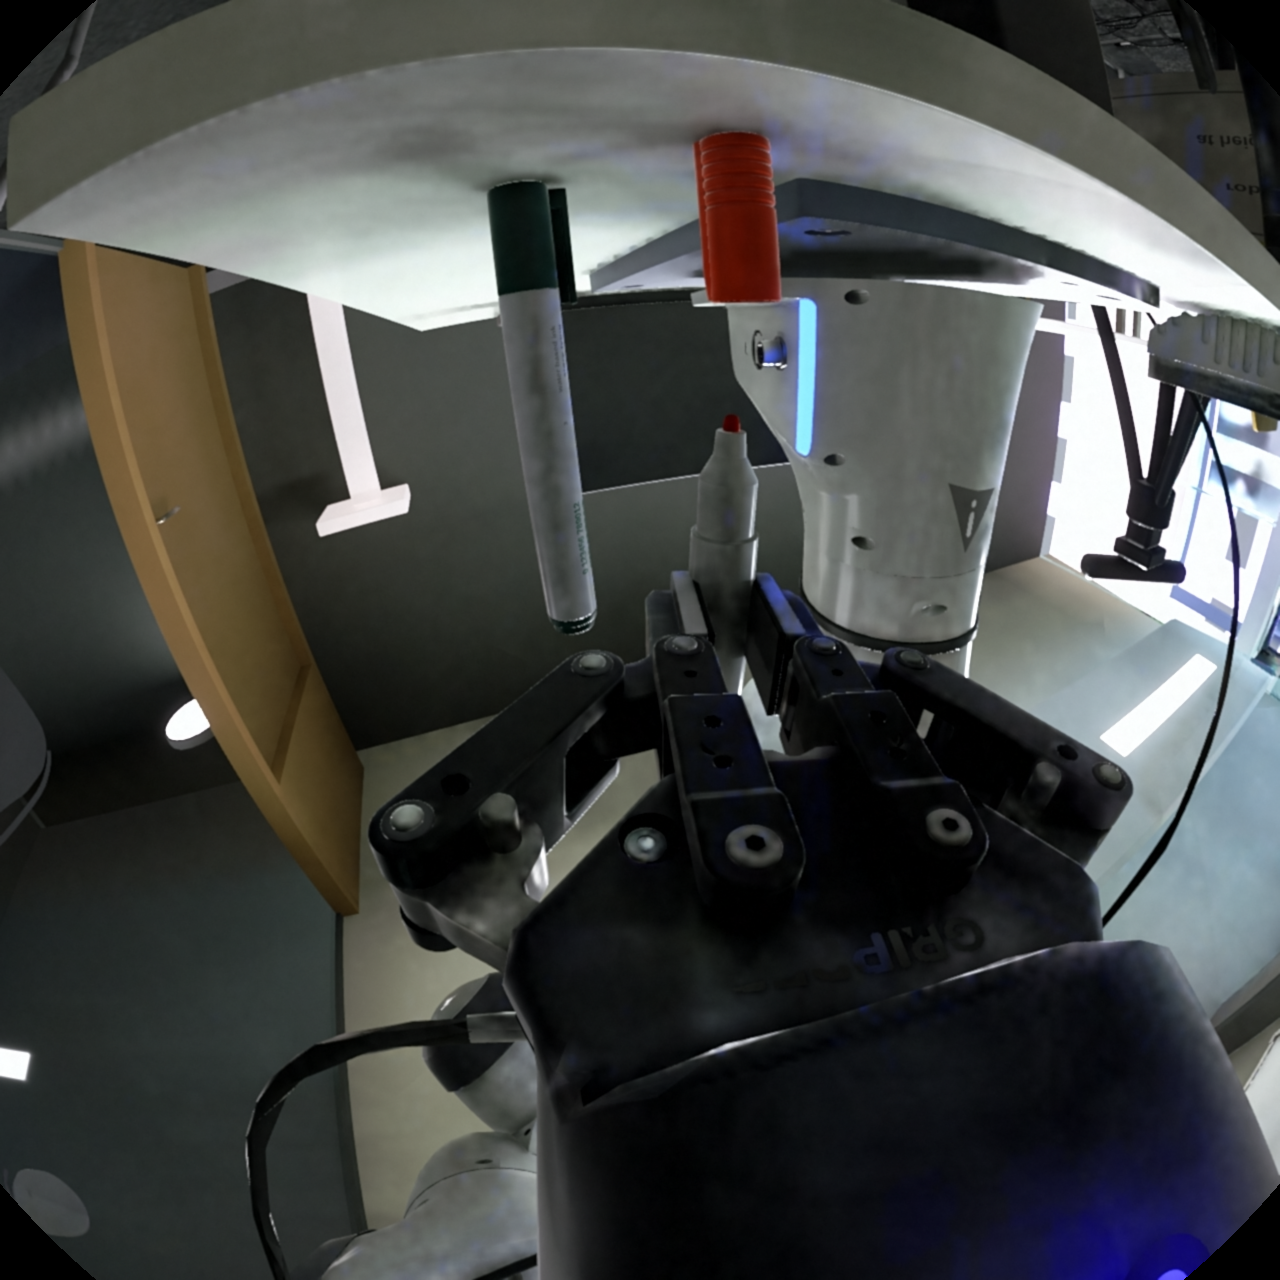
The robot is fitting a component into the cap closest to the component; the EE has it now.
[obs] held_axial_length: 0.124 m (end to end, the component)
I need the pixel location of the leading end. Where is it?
[732, 414]

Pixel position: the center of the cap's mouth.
[746, 301]

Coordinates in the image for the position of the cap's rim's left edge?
[715, 302]

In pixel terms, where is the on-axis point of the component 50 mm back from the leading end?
[719, 600]

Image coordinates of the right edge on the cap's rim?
[776, 300]

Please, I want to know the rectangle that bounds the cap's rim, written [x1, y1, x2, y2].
[715, 299, 776, 302]

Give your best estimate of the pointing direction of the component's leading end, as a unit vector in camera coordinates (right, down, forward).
[0.00, -0.84, -0.54]

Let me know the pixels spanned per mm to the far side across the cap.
0.1

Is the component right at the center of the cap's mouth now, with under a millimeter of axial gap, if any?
no

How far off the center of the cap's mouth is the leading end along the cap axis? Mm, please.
27 mm

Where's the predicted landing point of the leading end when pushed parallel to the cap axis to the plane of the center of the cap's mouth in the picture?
[724, 300]

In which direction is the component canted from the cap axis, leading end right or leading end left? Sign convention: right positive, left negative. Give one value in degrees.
+6

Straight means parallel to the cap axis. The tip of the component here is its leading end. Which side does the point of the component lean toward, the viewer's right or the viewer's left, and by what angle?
The viewer's right, 6°

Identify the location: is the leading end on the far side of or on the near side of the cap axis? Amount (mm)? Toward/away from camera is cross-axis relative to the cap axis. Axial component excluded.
Hard to tell from this view: somewhere between 26 mm to the near side and 5 mm to the far side. A closer look or another angle would help.

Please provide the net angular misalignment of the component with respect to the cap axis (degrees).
6 degrees

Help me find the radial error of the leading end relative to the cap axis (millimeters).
10 mm
